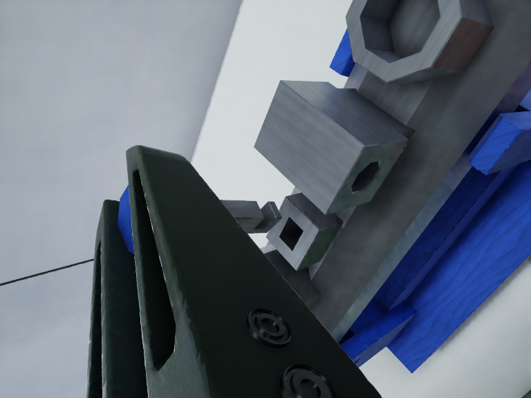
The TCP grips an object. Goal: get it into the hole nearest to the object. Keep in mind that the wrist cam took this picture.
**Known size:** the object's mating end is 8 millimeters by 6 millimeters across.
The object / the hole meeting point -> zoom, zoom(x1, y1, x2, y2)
zoom(220, 140, 350, 270)
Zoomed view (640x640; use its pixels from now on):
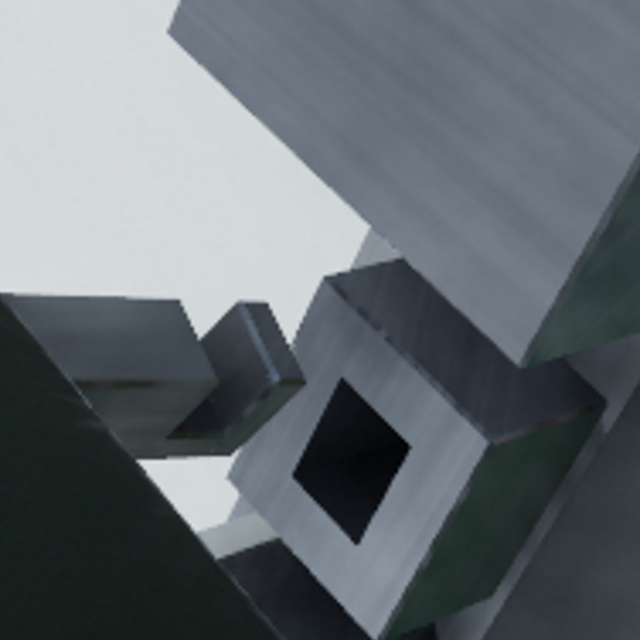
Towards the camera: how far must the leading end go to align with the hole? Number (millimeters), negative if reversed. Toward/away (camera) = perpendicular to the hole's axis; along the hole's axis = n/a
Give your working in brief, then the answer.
Leading end at (250, 379), hole at (349, 461)
Gap along the axis ≈ 9.4 mm
Pushed straight in, it lands at (358, 349)
Its miss has a component of 41.0 px closer to the camera
Scale that way ≈ 11.46 px/mm
Offset = 41.0 / 11.46 = 3.6 mm
So: -3.6
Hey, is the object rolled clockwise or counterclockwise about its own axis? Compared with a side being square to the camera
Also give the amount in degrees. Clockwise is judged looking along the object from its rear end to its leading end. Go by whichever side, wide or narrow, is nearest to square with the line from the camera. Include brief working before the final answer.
Across its leading end, its midline runs from (231, 337) to (271, 421)
Square to the camera, that would run from (250, 328) to (251, 430)
So it's rolled about 34° counterclockwise
So: Counterclockwise, 34 deg
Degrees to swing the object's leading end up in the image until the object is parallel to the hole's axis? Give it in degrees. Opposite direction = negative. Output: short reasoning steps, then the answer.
Leading end at (250, 379)
10 mm back along its center line: (120, 379)
If it were straight, that would be at (123, 414)
The difference has a component of 34.1 px up in the image
At about 18.02 px/mm, that's 34.1 / 18.02 = 1.9 mm
Its rear end leans asin(1.9 / 10) = 11° that way, so its leading end points down in the image
So: 11
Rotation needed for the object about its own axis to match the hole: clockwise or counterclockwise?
Counterclockwise
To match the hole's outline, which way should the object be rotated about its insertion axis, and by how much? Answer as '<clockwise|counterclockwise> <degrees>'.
counterclockwise 15
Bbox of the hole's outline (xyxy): [290, 375, 412, 547]
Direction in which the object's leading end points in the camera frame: [0.73, 0.03, 0.68]
